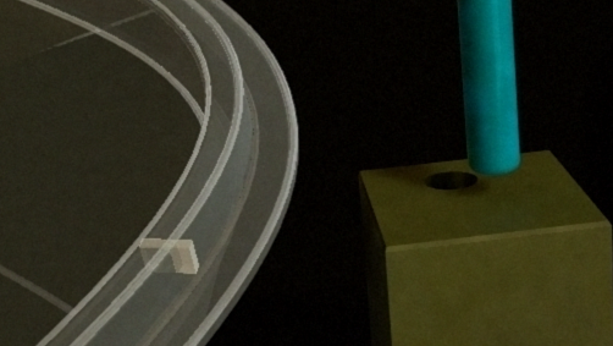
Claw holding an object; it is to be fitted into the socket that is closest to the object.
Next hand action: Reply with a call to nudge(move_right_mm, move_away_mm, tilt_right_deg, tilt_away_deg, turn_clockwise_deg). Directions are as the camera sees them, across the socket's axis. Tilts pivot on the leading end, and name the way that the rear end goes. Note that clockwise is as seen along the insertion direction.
nudge(-6.2, 6.5, 1, 1, 0)

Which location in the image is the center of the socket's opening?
(450, 180)

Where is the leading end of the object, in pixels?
(494, 168)

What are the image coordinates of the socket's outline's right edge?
(478, 179)

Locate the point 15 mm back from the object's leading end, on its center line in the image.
(488, 65)

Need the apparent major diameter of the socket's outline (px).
54 px

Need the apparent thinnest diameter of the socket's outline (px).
18 px

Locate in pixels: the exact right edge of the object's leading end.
(520, 167)

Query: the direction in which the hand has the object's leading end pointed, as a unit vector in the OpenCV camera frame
[0.07, 0.96, 0.26]

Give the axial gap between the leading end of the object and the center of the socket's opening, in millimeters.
4 mm

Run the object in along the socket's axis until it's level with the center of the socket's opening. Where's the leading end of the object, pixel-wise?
(495, 193)
